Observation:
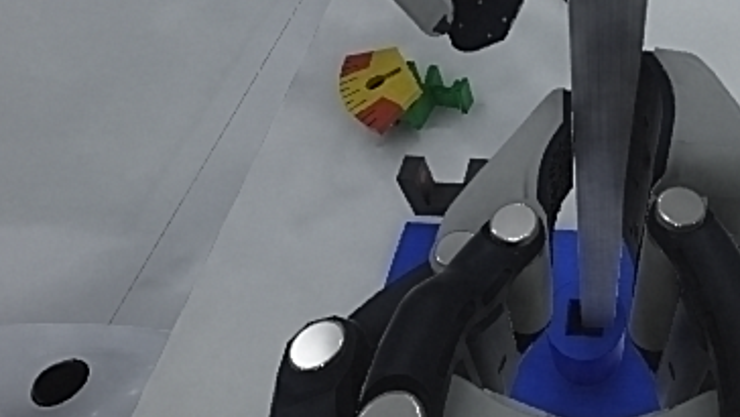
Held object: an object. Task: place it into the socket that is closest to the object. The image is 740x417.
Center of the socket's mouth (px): (585, 317)
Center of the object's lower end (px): (598, 311)
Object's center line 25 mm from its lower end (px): (598, 290)
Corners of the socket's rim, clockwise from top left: (569, 299), (603, 301), (601, 336), (566, 334)
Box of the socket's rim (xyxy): [566, 299, 603, 336]
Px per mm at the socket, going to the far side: 2.3
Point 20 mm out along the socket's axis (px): (584, 299)
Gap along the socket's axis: 0.9 mm
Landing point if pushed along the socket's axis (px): (598, 312)
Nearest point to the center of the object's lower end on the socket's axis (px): (585, 316)
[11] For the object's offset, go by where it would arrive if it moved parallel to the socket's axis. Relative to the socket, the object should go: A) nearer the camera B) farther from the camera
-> A
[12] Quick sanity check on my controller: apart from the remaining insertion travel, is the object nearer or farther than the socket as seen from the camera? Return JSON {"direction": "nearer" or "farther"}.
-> {"direction": "farther"}
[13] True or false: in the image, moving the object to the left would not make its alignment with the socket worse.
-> True
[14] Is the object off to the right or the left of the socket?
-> It's off to the right.
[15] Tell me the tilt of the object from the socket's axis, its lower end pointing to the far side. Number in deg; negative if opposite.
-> 2
